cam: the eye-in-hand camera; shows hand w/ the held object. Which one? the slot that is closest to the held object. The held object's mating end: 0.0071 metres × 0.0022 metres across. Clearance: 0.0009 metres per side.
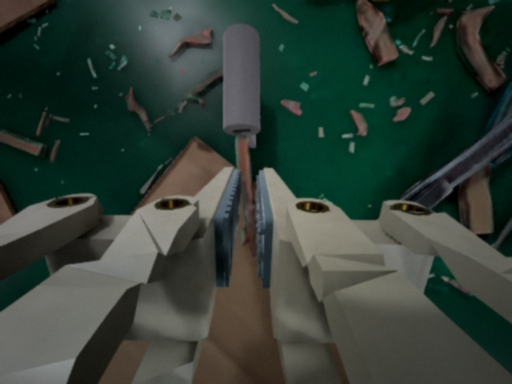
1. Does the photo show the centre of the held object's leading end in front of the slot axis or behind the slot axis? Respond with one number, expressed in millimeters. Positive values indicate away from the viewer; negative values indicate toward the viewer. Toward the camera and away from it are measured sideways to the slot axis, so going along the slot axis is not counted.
-1.7
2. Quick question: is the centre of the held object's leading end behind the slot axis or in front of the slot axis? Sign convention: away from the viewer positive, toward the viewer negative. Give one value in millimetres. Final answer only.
-1.7
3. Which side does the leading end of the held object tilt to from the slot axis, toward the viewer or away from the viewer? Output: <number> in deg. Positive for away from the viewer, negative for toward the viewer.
-0.6
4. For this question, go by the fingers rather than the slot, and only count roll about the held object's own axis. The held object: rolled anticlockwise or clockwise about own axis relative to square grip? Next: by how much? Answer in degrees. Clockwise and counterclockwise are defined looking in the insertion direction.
Can't tell exactly from this view: probably between 15.0° clockwise and 16.0° anticlockwise. A closer look or another angle would help.
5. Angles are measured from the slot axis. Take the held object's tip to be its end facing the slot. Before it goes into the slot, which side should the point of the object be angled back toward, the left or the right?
It should be angled back toward the right.
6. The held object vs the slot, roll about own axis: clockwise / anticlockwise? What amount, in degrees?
Unclear from this view: probably between 27.0° clockwise and 5.0° anticlockwise. I'd look again from closer, or from another side.
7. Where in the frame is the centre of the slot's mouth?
(241, 130)
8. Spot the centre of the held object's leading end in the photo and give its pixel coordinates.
(241, 134)
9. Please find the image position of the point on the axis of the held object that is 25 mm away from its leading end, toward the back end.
(246, 185)
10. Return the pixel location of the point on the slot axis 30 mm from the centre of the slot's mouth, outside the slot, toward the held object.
(242, 192)
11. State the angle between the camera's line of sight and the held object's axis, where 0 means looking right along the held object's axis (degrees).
72.0
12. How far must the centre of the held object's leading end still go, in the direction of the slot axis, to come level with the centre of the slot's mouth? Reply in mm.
2.2 mm
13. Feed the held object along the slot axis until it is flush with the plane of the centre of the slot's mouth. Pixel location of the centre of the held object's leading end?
(240, 129)
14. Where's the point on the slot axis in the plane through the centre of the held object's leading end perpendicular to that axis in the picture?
(241, 135)
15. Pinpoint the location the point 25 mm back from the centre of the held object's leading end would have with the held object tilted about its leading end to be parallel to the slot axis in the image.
(241, 186)
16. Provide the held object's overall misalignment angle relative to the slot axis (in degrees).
5.6
